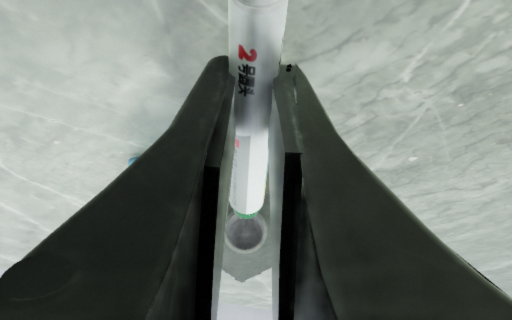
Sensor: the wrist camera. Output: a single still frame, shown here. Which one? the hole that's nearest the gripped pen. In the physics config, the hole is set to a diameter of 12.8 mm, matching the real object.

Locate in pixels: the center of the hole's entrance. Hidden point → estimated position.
[244, 230]
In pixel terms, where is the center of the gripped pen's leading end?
[246, 206]
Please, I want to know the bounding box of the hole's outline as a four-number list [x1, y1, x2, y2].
[225, 211, 263, 249]
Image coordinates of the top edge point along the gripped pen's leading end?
[246, 194]
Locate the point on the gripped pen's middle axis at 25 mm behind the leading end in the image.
[247, 175]
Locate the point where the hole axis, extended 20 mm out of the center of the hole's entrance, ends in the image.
[244, 226]
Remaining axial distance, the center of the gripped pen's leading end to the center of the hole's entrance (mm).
Hard to tell from nearly end-on: roughly 0 to 19 mm. A look from the side would help.
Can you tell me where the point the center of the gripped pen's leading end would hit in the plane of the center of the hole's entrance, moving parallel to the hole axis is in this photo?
[246, 209]
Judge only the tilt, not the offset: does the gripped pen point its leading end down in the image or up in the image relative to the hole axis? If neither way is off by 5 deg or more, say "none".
Down
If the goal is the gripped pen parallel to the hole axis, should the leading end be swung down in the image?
No
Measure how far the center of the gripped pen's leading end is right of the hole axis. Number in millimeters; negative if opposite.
0.5
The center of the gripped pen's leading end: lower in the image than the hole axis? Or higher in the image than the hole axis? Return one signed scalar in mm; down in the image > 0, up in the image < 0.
-7.3
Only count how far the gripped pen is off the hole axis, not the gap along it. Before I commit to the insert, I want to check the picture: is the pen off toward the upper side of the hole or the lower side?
It's off toward the upper side in the picture.
